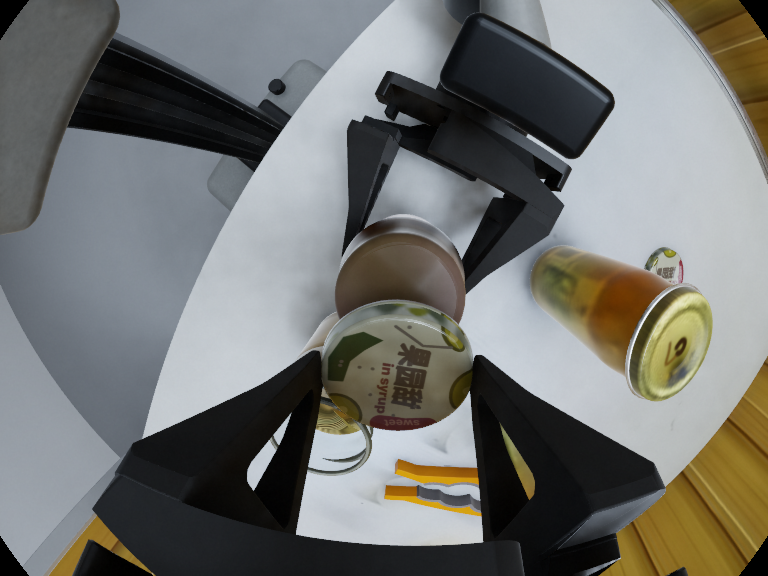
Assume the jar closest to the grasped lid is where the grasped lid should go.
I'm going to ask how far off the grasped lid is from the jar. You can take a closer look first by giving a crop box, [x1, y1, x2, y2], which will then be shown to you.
[230, 170, 550, 490]
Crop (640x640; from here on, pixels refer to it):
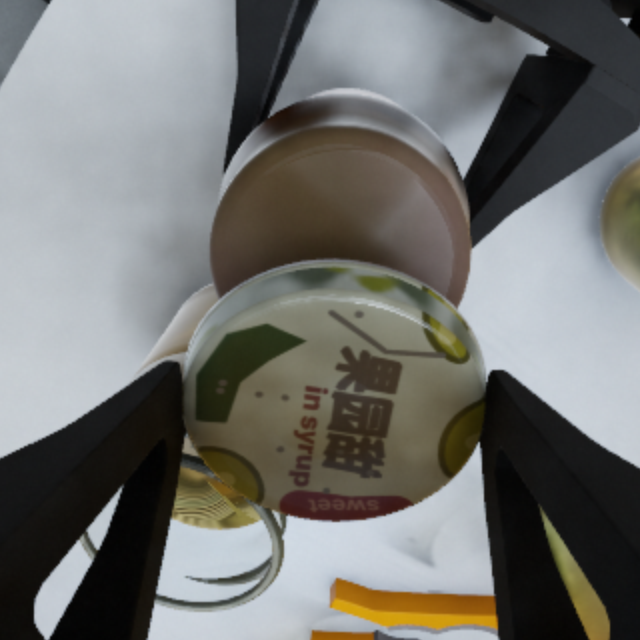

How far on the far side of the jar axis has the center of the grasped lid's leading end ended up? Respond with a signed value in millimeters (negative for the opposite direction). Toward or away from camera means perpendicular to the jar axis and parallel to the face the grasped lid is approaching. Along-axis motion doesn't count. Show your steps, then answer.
Leading end at (334, 393), jar at (339, 266)
Gap along the axis ≈ 8.4 mm
Pushed straight on, it lands at (335, 373)
Its miss has a component of 107.4 px further from the camera
Scale that way ≈ 4.63 px/mm
Offset = 107.4 / 4.63 = 23.2 mm
So: 23.2

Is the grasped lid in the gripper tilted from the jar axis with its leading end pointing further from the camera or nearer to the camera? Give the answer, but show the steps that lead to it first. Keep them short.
If it were straight, the grasped lid would be seen about 29° from end-on
It's seen about 38° from end-on
Its back end leans 38 - 29 = 9° further from the camera, so its leading end points nearer to the camera
So: nearer

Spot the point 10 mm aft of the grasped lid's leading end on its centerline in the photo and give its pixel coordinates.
(332, 426)

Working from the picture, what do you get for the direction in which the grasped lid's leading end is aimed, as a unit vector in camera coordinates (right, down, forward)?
[0.06, -0.40, 0.91]
